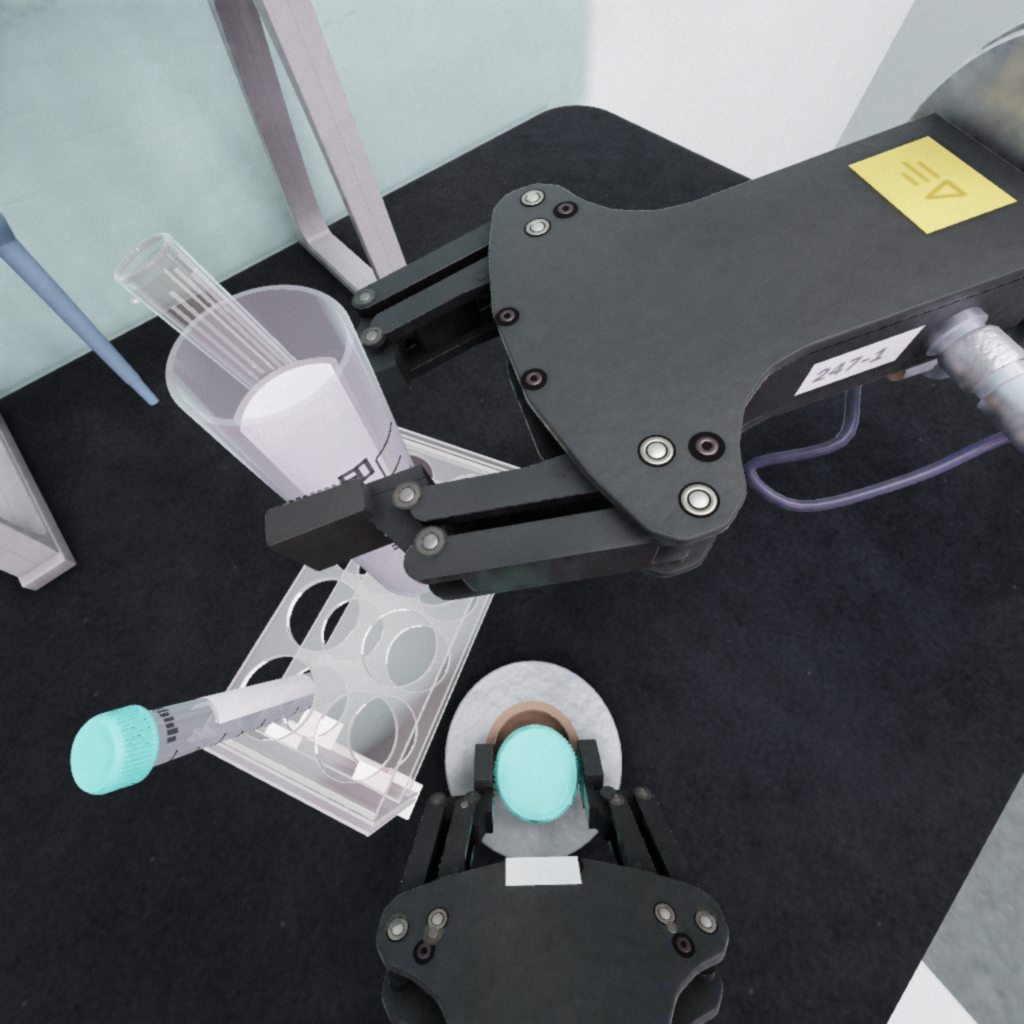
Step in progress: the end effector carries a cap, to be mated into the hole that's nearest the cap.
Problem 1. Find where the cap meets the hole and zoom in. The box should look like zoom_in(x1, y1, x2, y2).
zoom_in(410, 680, 610, 880)
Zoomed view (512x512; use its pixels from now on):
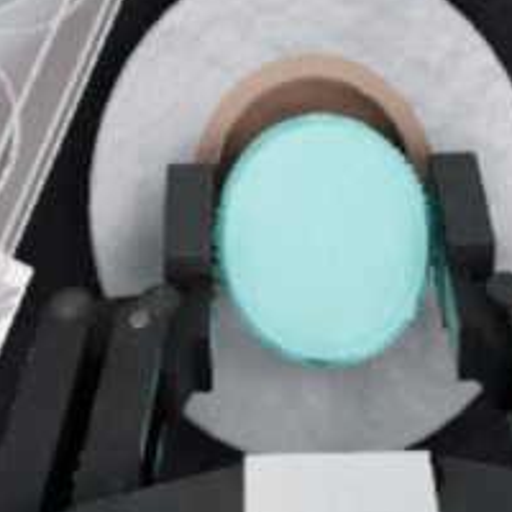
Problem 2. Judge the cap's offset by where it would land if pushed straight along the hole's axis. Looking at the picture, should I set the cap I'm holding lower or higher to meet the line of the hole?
higher
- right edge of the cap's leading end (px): (428, 231)
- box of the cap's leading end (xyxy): [217, 114, 428, 357]
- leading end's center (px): (322, 231)
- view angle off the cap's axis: 4°
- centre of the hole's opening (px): (314, 187)
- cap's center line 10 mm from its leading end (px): (324, 235)
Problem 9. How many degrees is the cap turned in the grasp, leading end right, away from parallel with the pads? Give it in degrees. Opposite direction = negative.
1
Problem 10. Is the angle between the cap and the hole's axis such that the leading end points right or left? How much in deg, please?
left, 1°
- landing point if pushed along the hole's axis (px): (321, 225)
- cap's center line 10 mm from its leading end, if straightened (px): (324, 237)
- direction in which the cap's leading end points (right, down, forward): [0.01, 0.45, 0.89]
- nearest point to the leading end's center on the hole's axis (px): (315, 191)
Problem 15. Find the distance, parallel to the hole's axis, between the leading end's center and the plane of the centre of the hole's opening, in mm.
Hard to tell from nearly end-on: about 0 to 20 mm. A side view would settle it.
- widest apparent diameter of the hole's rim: 231 px
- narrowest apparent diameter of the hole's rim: 203 px
